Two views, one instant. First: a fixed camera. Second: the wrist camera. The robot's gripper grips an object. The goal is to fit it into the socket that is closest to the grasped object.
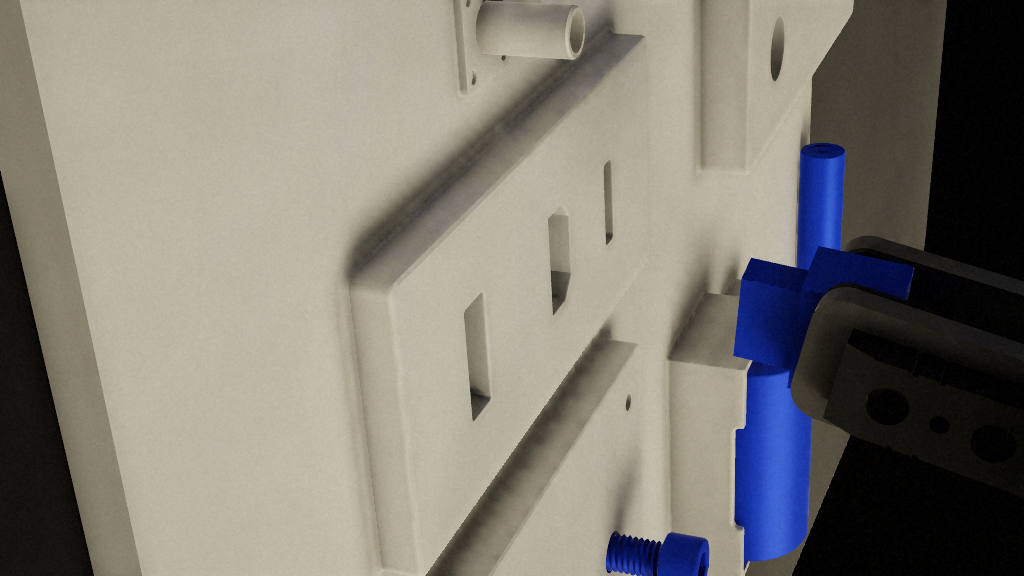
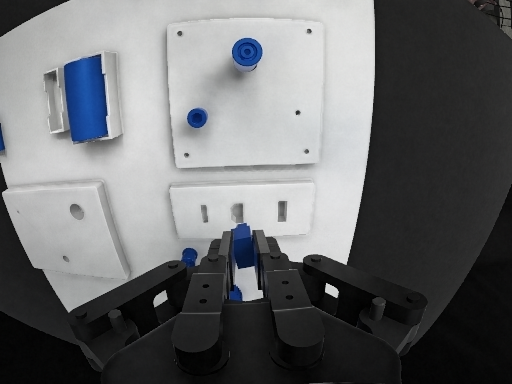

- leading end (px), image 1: (743, 303)
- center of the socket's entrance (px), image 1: (561, 256)
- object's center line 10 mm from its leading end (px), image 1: (802, 317)
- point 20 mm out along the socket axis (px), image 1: (670, 268)
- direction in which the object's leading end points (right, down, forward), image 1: [-0.93, -0.22, 0.30]
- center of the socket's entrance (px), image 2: (236, 213)
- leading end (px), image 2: (243, 234)
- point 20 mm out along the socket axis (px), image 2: (236, 226)
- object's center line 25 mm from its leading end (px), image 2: (244, 253)
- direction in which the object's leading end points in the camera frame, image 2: [-0.07, -0.30, 0.95]
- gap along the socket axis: 34 mm
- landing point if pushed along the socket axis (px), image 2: (242, 210)
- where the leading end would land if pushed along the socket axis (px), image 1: (552, 280)
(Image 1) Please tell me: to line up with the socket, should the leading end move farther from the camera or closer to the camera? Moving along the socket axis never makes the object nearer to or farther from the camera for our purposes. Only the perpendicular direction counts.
farther
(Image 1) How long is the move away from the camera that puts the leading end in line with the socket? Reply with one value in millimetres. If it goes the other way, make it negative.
3
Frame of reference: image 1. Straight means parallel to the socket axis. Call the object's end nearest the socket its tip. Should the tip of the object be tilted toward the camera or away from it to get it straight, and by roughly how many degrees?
Away from the camera, 3°
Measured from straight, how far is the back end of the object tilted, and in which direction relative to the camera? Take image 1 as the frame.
3°, away from the camera
